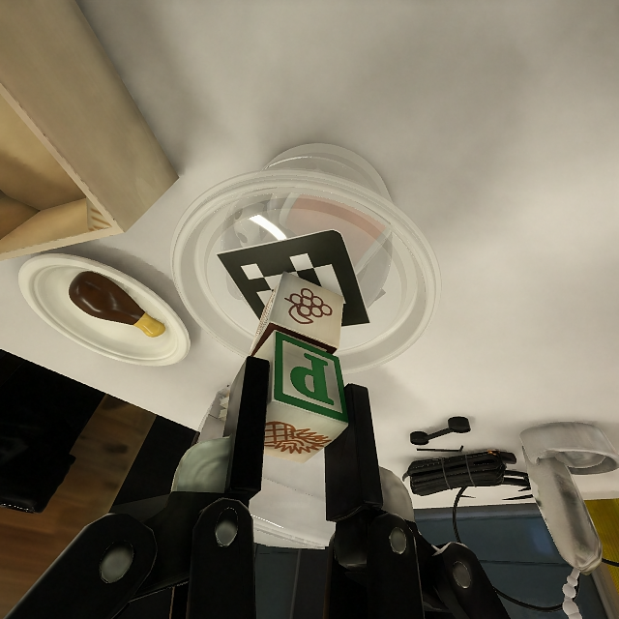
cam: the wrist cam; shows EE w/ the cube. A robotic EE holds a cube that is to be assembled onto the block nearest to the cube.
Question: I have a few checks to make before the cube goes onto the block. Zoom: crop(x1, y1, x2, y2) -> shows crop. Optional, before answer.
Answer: crop(190, 280, 380, 470)
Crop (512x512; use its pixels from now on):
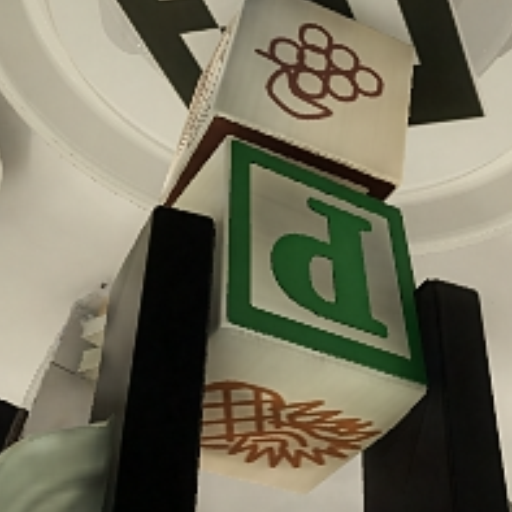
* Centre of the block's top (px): (271, 200)
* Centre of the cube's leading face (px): (265, 233)
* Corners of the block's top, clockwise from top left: (211, 110), (404, 186), (320, 273), (153, 213)
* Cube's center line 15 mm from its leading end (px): (267, 319)
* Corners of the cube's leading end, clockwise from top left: (228, 132), (404, 207), (295, 314), (129, 258)
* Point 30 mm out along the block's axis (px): (229, 393)
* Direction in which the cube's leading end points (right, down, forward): [-0.07, -0.63, 0.77]
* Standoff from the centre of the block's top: 5.6 mm
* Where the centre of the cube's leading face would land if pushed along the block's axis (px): (272, 201)

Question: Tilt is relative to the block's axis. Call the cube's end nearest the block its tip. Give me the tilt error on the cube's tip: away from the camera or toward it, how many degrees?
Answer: Away from the camera, 10°

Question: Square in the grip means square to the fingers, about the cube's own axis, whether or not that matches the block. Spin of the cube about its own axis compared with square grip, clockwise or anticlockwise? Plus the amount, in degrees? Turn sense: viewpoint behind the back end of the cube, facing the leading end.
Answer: 9° clockwise

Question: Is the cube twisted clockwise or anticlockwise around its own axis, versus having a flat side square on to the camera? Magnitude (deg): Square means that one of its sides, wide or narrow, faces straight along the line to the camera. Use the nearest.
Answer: 32° clockwise

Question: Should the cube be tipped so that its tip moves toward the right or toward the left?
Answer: Its tip should move toward the right.

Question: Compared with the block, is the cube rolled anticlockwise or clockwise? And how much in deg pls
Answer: 9° clockwise

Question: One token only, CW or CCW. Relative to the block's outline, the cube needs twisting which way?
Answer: CCW

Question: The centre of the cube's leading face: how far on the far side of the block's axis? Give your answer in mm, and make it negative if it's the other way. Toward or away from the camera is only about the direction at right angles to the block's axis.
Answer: 0.3
